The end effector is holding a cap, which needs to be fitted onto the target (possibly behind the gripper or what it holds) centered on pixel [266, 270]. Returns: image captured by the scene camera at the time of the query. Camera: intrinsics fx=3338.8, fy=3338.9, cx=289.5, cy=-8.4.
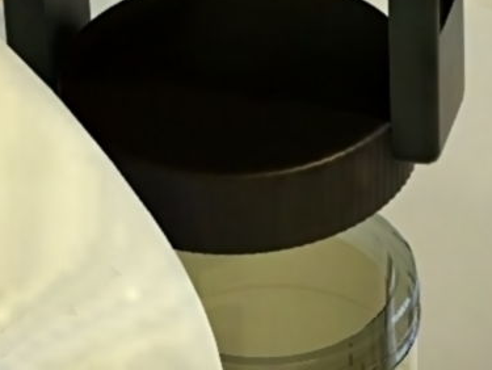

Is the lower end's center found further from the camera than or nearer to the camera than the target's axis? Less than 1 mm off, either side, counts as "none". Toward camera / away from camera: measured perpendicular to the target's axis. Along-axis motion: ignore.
Nearer

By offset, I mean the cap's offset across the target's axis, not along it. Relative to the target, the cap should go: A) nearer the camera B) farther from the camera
B
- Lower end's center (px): (239, 144)
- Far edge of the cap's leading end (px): (236, 42)
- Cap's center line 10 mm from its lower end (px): (236, 86)
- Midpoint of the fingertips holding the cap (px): (242, 133)
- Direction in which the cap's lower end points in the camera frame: [0.03, 0.83, 0.55]
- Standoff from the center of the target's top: 30.9 mm
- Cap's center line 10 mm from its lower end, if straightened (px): (237, 86)
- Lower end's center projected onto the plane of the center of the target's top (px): (244, 315)
